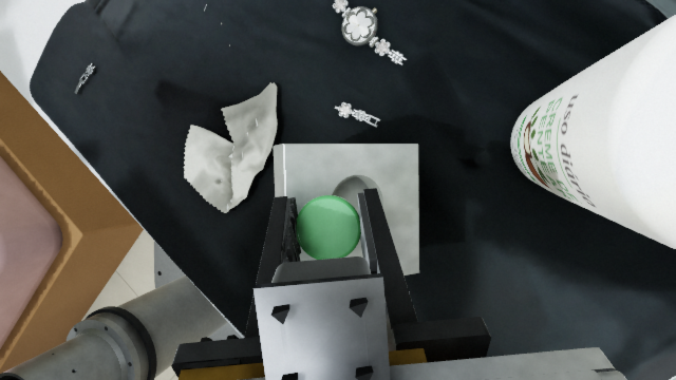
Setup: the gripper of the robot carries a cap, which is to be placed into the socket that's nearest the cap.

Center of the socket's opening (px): (357, 204)
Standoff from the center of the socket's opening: 10.5 mm
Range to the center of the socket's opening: 21.5 cm
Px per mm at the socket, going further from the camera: 1.5
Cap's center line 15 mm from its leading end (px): (329, 226)
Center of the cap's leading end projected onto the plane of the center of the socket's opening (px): (323, 221)
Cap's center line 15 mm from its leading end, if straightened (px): (341, 228)
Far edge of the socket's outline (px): (382, 211)
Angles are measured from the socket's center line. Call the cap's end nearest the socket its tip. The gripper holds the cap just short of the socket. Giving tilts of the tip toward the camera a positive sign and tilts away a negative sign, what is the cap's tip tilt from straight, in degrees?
-25°
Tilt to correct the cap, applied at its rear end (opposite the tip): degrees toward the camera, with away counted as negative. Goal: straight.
-25°
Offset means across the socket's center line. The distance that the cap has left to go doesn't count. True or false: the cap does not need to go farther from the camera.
False
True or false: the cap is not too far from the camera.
True
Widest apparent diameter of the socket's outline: 59 px
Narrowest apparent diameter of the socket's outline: 52 px
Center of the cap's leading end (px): (330, 224)
